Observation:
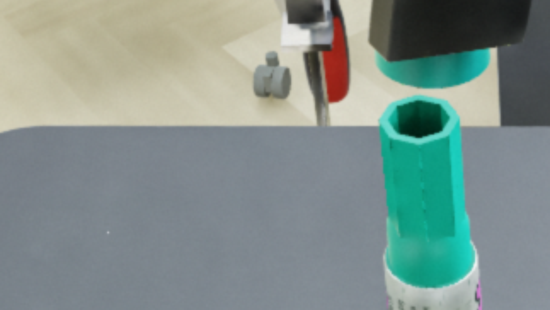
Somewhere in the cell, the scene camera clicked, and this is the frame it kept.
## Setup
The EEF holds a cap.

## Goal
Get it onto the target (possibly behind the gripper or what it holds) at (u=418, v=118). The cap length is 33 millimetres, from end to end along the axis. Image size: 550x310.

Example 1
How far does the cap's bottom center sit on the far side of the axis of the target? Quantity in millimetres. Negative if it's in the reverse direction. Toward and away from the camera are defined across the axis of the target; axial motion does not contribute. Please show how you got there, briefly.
Bottom at (430, 57), target at (418, 118)
Gap along the axis ≈ 17.1 mm
Pushed straight on, it lands at (437, 145)
Its miss has a component of 27.6 px closer to the camera
Scale that way ≈ 3.93 px/mm
Offset = 27.6 / 3.93 = 7.0 mm
So: -7.0
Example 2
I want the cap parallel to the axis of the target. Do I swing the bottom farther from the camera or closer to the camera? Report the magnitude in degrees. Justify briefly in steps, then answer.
Bottom at (430, 57)
10 mm back along its center line: (430, 0)
If it were straight, that would be at (426, 2)
The difference has a component of 2.0 px farther from the camera
At about 3.71 px/mm, that's 2.0 / 3.71 = 0.5 mm
Its back end leans asin(0.5 / 10) = 3° that way, so its bottom points closer to the camera
So: farther, 3°
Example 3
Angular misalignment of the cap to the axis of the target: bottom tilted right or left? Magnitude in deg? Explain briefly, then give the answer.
Bottom at (430, 57)
10 mm back along its center line: (430, 0)
If it were straight, that would be at (426, 2)
The difference has a component of 3.5 px right
At about 6.93 px/mm, that's 3.5 / 6.93 = 0.5 mm
Its back end leans asin(0.5 / 10) = 3° that way, so its bottom points left
So: left, 3°
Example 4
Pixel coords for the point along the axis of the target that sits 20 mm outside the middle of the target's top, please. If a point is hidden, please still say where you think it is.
(410, 17)
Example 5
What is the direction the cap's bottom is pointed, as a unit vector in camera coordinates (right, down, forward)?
[0.11, 0.86, 0.49]
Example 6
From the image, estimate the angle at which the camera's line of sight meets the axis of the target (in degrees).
52°
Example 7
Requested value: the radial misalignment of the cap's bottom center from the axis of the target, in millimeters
7.5 mm
